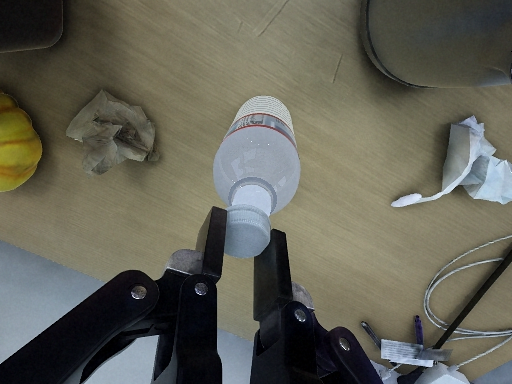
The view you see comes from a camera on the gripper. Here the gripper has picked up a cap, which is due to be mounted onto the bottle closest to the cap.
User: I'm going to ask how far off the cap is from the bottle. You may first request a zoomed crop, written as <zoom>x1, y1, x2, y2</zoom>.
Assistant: <zoom>190, 160, 300, 270</zoom>
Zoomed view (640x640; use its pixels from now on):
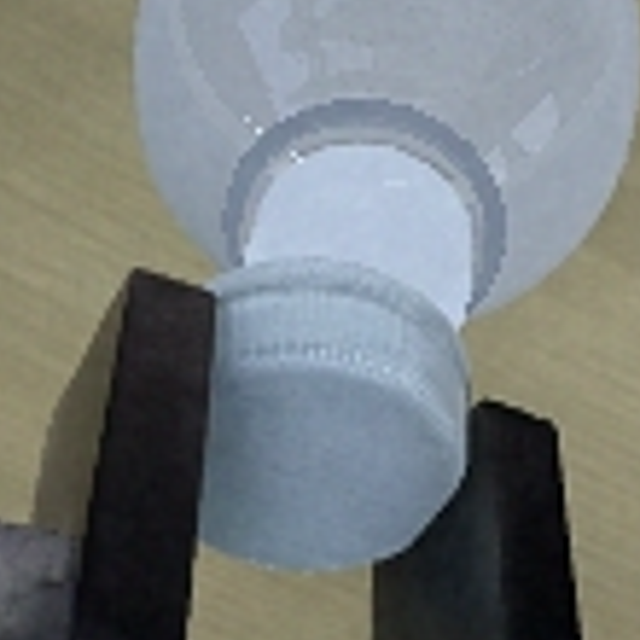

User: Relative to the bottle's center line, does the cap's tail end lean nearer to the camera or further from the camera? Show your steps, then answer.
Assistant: Leading end at (309, 375)
10 mm back along its center line: (304, 462)
If it were straight, that would be at (296, 446)
The difference has a component of 16.5 px further from the camera
At about 9.57 px/mm, that's 16.5 / 9.57 = 1.7 mm
Its tail end leans asin(1.7 / 10) = 10° that way, so its leading end points nearer to the camera
Final answer: further

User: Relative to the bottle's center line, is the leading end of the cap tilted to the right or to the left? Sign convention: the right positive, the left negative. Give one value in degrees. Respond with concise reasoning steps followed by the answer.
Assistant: Leading end at (309, 375)
10 mm back along its center line: (304, 462)
If it were straight, that would be at (296, 446)
The difference has a component of 9.5 px to the right
At about 12.09 px/mm, that's 9.5 / 12.09 = 0.8 mm
Its tail end leans asin(0.8 / 10) = 5° that way, so its leading end points to the left
Final answer: -5
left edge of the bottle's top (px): (241, 270)
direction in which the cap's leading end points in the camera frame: [0.01, -0.63, 0.77]
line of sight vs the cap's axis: 46°
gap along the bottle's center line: 16.0 mm
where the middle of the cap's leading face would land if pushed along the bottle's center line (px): (326, 279)
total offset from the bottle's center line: 3.0 mm
